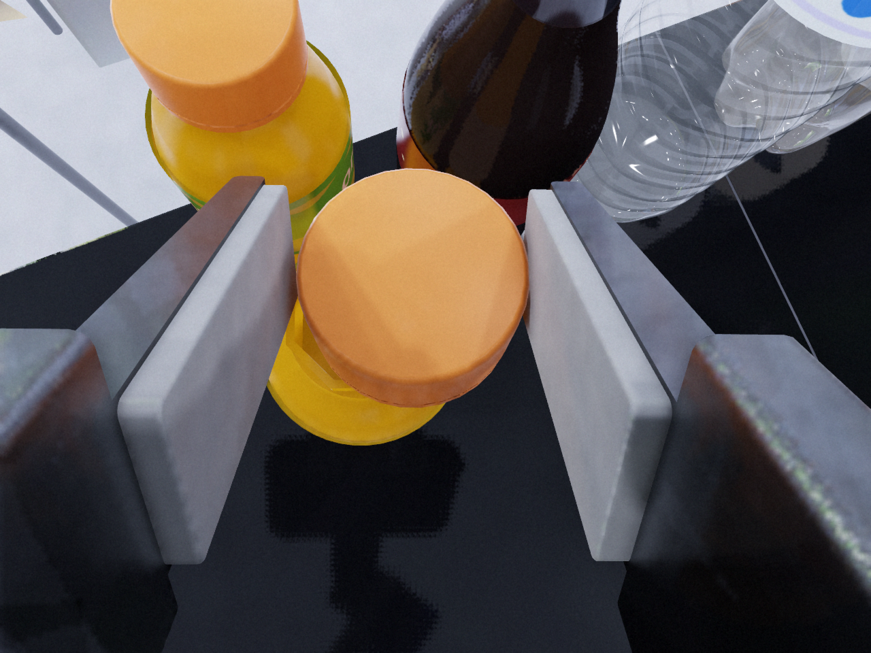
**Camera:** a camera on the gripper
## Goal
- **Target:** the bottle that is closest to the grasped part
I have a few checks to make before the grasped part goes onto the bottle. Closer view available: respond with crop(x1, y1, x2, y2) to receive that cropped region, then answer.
crop(100, 40, 570, 510)
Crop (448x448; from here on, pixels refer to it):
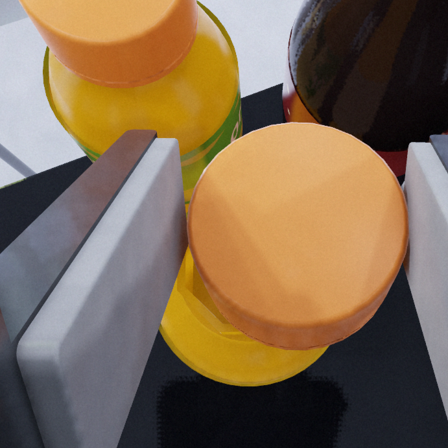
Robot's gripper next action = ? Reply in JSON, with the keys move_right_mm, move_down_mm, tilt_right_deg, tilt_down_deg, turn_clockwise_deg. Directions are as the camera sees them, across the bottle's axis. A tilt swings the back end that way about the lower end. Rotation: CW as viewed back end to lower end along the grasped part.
{"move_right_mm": -8.4, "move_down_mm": 0.0, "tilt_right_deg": 4, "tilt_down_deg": 9, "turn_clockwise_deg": 0}
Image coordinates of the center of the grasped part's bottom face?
(298, 256)
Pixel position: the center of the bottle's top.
(249, 261)
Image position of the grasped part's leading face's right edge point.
(392, 256)
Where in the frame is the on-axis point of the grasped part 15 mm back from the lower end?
(299, 224)
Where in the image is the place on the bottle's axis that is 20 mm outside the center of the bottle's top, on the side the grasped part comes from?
(247, 239)
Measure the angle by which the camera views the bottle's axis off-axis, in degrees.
9.2°
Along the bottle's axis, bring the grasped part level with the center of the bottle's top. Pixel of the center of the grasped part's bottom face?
(296, 261)
